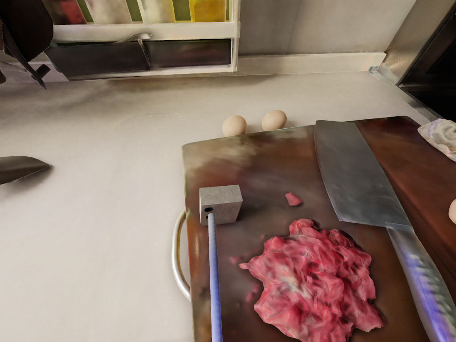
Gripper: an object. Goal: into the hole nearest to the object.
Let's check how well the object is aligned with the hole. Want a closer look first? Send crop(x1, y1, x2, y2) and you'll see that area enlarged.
crop(160, 150, 260, 250)
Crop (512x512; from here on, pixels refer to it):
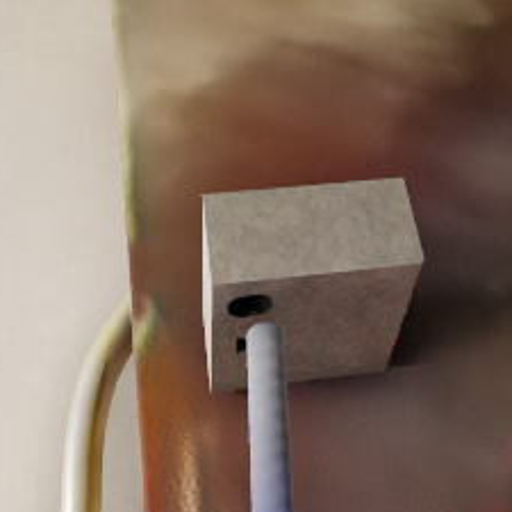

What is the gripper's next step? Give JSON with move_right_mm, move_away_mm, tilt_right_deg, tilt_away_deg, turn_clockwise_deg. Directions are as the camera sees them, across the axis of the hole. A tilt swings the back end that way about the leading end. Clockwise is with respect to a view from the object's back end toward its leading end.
{"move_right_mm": -2.3, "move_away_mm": 1.7, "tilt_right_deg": 5, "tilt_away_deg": 8, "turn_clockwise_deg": 0}

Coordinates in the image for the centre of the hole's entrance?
(249, 306)

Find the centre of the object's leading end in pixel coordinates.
(265, 329)

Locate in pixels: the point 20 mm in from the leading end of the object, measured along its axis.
(269, 428)

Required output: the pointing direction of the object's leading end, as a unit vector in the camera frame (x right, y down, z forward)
[-0.10, -0.69, 0.71]

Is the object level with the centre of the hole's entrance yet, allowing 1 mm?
No

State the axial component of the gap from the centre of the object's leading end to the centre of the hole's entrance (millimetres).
6

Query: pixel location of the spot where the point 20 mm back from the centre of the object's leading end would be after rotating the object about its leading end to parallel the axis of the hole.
(279, 433)

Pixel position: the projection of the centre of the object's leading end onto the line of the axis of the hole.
(253, 335)

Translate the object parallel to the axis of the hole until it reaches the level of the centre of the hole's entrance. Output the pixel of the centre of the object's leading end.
(261, 300)
